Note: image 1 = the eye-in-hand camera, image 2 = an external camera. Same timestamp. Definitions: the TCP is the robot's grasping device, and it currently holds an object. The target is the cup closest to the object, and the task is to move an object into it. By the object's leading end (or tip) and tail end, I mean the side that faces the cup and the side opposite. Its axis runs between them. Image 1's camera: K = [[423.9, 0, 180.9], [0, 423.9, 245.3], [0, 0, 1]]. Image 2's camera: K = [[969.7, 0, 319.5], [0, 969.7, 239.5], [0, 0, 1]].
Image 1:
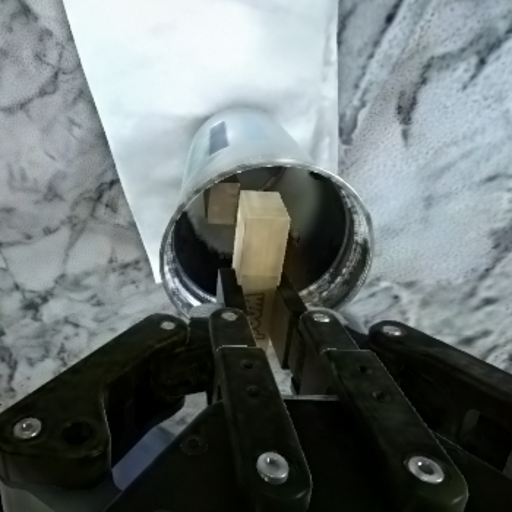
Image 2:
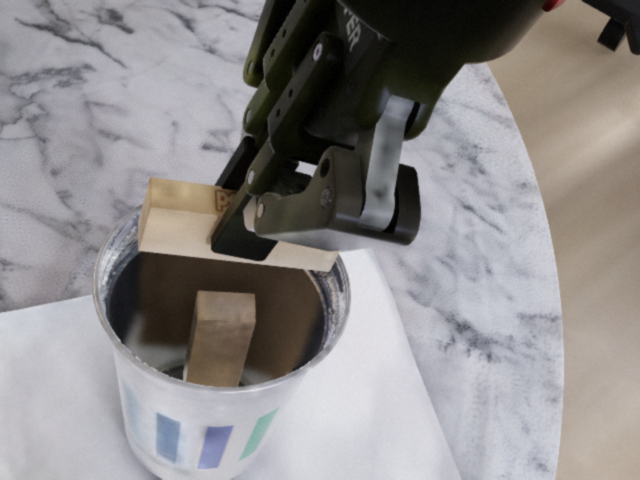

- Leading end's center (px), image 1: x=248, y=273
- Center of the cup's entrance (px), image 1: x=265, y=264
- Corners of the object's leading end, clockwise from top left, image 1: x=240, y=189, x=278, y=191, x=255, y=343, x=224, y=341
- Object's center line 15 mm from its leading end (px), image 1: x=252, y=294
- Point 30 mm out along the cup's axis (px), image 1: x=276, y=311
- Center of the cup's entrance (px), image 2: x=225, y=282
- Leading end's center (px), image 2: x=235, y=247
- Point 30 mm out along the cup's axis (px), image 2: x=235, y=235
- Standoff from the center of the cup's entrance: 10.9 mm
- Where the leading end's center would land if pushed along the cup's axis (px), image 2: x=231, y=263
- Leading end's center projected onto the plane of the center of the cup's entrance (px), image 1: x=245, y=258

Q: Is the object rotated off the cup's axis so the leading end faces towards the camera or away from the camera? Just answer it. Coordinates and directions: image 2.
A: Towards

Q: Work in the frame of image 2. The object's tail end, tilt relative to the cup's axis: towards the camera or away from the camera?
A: Away

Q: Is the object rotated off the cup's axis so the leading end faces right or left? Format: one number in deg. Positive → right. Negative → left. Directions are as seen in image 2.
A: -6.2

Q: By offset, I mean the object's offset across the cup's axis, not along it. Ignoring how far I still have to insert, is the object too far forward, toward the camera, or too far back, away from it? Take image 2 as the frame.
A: It's too far back.
